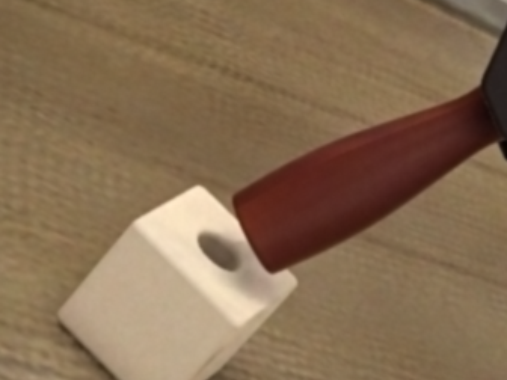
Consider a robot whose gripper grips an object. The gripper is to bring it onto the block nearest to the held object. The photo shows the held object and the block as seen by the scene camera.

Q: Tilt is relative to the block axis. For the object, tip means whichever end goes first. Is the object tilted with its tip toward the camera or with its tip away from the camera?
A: It's tilted 19° with its tip toward the camera.
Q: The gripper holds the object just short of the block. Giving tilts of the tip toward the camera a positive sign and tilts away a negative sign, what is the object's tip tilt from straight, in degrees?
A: +19°
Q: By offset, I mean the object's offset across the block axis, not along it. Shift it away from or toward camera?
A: Away
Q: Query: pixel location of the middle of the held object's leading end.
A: (250, 235)
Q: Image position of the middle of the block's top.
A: (221, 250)
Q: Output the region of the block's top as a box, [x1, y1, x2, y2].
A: [133, 181, 301, 327]
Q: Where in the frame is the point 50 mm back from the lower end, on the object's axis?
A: (484, 119)
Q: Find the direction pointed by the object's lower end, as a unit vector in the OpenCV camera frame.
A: [-0.89, 0.44, 0.07]
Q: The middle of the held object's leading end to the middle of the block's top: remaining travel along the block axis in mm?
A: 7.3 mm
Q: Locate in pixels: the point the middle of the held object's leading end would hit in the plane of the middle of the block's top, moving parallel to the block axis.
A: (228, 260)
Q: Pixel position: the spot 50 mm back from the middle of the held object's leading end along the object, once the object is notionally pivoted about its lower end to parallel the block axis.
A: (415, 50)
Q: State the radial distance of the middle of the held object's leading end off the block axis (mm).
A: 2.6 mm
